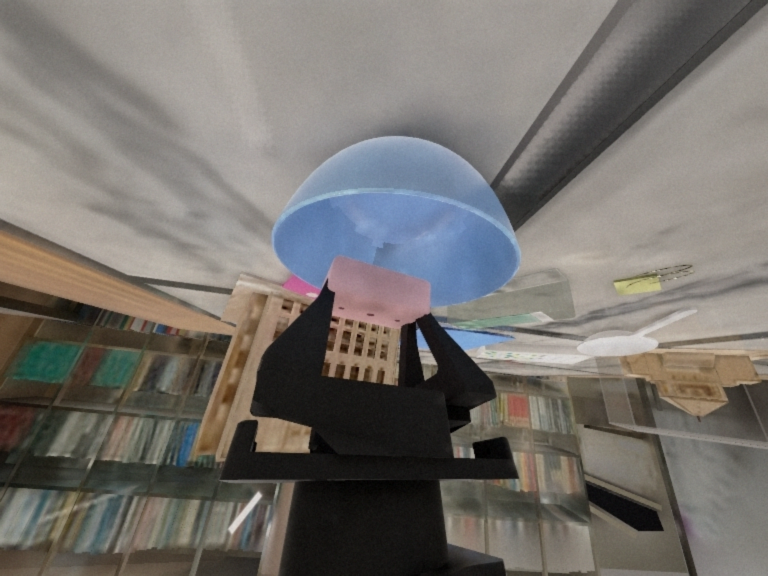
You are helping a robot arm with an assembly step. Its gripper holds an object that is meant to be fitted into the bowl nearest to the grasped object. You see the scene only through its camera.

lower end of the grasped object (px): (374, 280)
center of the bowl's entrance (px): (391, 274)
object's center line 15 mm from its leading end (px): (372, 301)
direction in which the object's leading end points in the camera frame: [0.10, -0.90, 0.42]
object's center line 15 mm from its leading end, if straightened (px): (372, 301)
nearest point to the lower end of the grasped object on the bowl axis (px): (391, 278)
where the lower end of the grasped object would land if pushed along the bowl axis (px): (375, 276)
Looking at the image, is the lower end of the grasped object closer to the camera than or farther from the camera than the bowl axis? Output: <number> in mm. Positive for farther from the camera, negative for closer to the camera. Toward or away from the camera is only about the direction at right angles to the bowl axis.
6.7
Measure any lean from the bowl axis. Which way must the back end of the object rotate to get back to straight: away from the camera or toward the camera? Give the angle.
Away from the camera, 4°
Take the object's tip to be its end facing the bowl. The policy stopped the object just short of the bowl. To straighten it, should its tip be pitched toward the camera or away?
Its tip should be pitched toward the camera.
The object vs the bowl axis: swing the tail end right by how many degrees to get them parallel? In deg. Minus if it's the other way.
0
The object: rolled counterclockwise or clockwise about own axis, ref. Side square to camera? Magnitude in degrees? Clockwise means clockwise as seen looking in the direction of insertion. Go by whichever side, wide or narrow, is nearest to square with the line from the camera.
17 degrees clockwise
